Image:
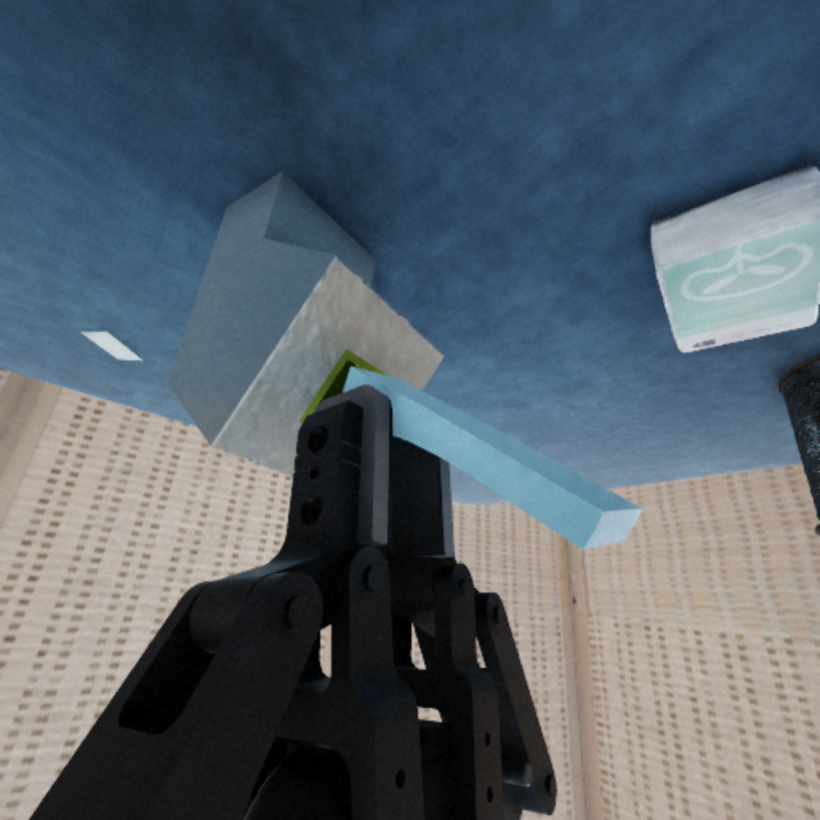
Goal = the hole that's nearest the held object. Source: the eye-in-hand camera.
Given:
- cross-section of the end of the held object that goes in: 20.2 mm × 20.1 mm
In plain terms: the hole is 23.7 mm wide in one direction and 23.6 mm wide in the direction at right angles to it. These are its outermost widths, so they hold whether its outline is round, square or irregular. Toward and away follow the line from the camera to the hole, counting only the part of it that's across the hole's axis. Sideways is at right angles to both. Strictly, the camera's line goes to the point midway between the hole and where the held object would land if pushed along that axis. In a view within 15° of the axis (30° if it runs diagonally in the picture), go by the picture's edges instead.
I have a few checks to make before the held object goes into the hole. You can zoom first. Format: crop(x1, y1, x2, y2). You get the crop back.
crop(140, 230, 590, 680)
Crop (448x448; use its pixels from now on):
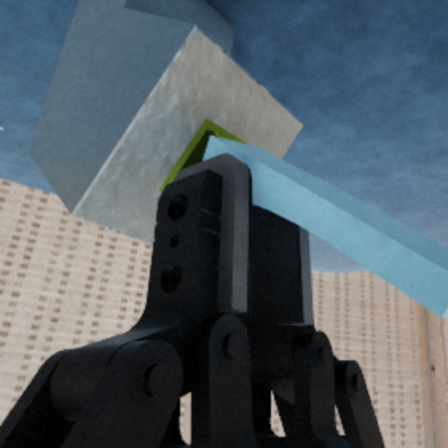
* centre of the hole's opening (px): [215, 171]
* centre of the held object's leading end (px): [225, 169]
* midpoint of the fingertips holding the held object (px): [242, 208]
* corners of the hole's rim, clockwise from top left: [209, 123], [256, 157], [219, 215], [167, 188]
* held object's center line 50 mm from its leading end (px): [355, 247]
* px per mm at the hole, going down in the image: 3.1
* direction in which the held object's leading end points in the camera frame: [-0.63, -0.35, 0.70]
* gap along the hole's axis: 11.8 mm
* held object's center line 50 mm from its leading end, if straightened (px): [351, 251]
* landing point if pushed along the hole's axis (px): [205, 156]
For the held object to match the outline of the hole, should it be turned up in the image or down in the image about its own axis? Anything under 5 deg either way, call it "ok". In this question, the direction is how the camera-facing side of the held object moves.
up
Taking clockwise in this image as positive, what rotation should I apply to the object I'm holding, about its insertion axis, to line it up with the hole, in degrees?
+14°
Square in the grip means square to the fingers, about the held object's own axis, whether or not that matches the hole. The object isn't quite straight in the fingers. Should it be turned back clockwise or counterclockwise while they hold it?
It should be turned back clockwise, 11 degrees.
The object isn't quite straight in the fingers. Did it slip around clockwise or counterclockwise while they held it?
It slipped around counterclockwise, 11 degrees.
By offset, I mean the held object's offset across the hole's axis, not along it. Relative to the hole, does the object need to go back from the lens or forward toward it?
Back from the lens, 6.5 mm.
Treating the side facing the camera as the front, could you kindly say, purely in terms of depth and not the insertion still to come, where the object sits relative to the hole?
In front of it
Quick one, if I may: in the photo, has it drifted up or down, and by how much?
Up, 2.3 mm
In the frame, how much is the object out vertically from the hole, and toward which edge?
2.3 mm, toward the top edge
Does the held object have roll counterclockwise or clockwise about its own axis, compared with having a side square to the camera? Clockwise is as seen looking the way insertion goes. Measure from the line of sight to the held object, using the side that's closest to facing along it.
counterclockwise
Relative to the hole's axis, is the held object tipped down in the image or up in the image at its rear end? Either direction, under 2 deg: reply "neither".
neither
